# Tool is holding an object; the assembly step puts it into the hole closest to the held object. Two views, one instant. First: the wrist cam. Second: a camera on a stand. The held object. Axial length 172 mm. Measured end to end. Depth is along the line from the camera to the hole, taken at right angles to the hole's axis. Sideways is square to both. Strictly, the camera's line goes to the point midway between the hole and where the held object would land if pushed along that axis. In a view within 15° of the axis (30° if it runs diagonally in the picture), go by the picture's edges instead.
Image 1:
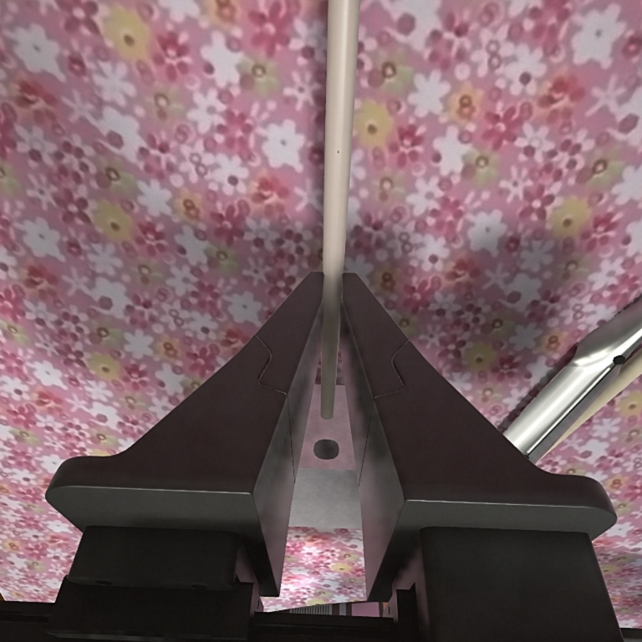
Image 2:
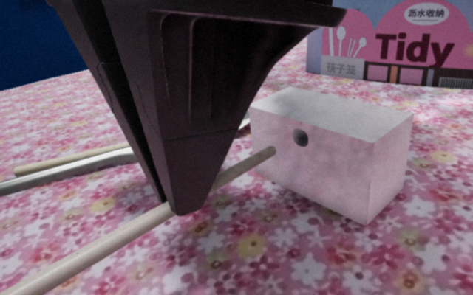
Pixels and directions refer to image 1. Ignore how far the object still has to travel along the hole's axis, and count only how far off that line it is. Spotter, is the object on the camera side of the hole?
Yes

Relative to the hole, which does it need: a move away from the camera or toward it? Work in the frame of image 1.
away

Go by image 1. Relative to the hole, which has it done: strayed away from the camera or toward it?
toward
